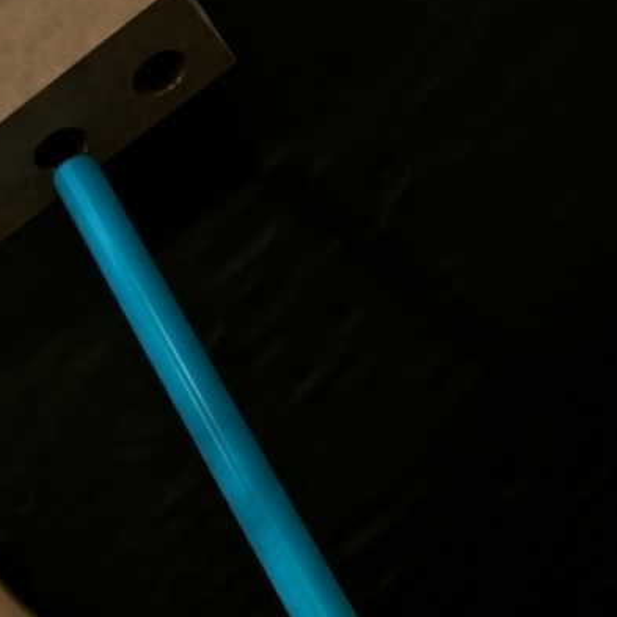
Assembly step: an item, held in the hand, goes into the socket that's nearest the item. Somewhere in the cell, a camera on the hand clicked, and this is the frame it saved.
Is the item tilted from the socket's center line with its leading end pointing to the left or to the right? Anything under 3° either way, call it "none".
none

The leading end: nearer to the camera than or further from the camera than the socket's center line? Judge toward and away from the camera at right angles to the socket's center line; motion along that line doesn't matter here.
Further
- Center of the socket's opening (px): (61, 149)
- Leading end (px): (73, 169)
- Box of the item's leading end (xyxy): [51, 151, 95, 185]
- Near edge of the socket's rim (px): (52, 132)
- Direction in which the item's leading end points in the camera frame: [-0.45, -0.80, 0.40]
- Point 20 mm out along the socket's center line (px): (118, 249)
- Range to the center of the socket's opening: 19.8 cm
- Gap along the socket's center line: 2.1 mm
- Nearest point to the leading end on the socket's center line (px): (67, 159)
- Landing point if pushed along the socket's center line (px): (67, 158)
